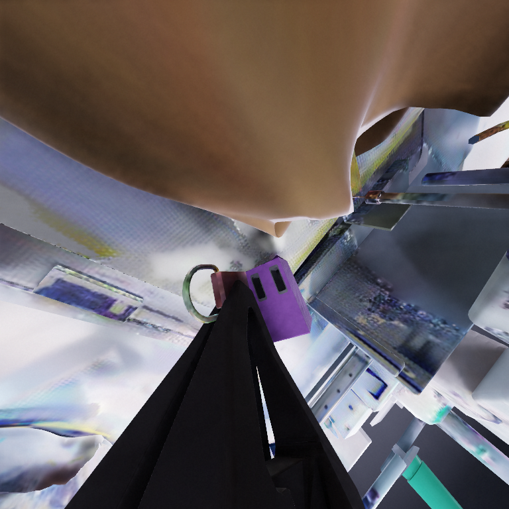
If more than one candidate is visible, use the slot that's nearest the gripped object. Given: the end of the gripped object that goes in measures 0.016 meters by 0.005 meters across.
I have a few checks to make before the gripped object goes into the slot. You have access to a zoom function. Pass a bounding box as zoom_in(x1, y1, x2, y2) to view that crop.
zoom_in(180, 220, 300, 340)
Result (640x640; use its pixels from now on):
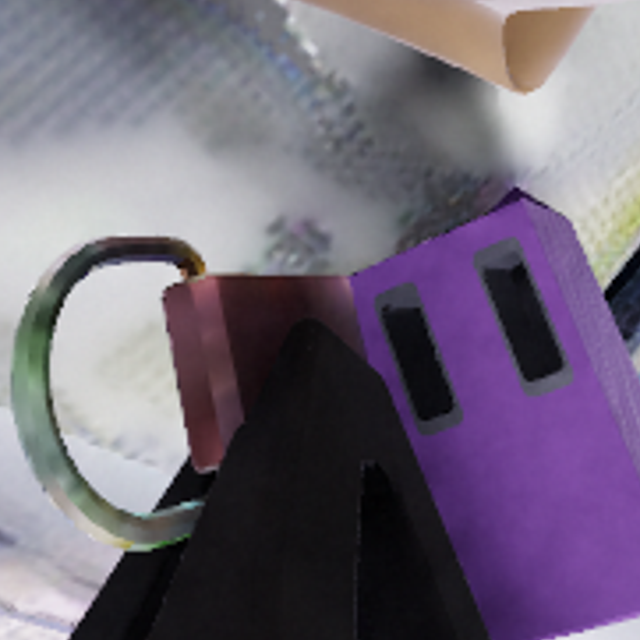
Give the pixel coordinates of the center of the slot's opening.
(416, 357)
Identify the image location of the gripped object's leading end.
(348, 344)
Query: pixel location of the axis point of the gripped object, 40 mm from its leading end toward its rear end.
(95, 391)
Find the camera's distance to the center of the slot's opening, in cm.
11.4 cm
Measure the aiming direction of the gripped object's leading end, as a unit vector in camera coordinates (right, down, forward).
[0.39, 0.10, 0.92]
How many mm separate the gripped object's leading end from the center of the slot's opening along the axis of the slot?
21.3 mm
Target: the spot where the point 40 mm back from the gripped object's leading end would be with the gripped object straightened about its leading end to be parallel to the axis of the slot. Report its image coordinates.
(96, 377)
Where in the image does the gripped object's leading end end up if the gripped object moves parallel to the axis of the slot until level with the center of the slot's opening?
(415, 336)
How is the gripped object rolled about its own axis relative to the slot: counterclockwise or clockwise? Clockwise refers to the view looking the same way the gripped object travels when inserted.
Clockwise
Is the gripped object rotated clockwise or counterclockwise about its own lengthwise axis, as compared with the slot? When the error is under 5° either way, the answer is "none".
Clockwise
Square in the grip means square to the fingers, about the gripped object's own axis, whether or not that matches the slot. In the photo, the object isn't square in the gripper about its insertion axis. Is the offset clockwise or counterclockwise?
Clockwise
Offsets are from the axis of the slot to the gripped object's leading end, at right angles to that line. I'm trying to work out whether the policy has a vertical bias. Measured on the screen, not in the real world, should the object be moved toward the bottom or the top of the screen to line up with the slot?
Bottom
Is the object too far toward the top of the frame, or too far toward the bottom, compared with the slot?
Too far toward the top
